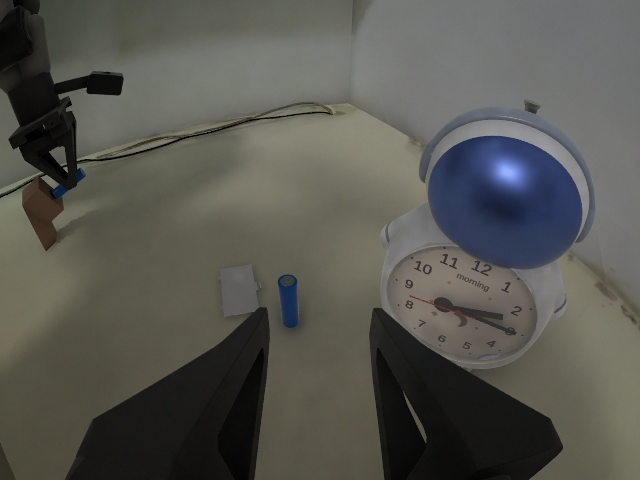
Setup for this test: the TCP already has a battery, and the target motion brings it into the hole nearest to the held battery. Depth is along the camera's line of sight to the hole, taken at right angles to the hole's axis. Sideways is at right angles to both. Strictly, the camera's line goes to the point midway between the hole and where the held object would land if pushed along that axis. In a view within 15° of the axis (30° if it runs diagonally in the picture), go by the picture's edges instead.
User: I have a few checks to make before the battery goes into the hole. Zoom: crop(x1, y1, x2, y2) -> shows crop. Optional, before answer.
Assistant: crop(0, 120, 100, 220)
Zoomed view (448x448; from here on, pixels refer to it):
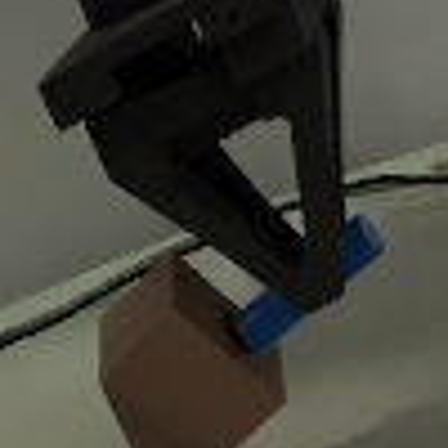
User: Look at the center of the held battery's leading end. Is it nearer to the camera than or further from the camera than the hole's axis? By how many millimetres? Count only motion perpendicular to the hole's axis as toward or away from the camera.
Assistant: Unclear from this view: probably between 14.0 mm nearer and 0.0 mm. A closer look or another angle would help.
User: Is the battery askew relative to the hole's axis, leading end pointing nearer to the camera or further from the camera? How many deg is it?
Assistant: 0°
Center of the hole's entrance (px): (238, 333)
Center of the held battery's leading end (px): (248, 335)
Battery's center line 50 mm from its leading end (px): (373, 231)
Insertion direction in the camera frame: [-0.79, 0.58, -0.19]
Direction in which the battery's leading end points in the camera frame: [-0.80, 0.55, -0.22]
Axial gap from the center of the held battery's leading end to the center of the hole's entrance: 3.6 mm
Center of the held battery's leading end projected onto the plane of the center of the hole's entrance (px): (240, 343)
